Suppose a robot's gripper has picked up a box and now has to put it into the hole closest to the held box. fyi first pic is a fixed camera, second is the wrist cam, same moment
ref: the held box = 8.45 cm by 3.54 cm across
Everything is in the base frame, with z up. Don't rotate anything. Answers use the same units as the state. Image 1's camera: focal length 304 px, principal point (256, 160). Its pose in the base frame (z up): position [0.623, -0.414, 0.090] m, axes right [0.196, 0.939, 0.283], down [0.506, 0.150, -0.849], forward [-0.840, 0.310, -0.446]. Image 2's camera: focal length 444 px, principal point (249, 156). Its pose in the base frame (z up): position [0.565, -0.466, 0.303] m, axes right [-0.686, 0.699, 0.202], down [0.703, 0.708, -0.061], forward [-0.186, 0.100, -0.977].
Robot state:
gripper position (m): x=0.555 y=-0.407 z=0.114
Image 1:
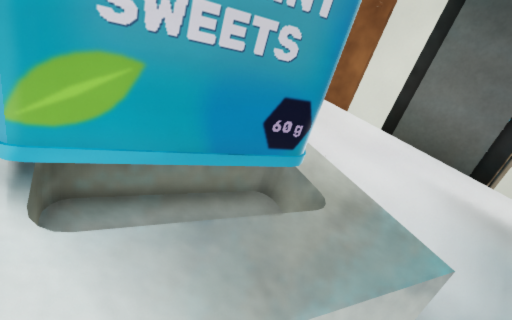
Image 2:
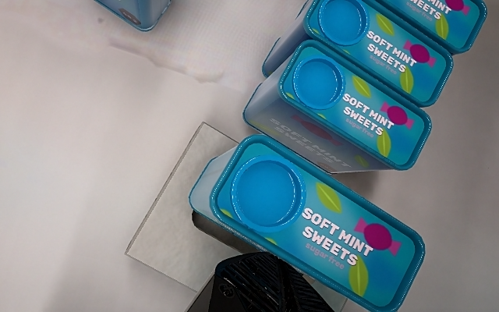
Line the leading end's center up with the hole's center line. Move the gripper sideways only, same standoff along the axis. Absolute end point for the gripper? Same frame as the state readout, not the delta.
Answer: x=0.557 y=-0.396 z=0.114
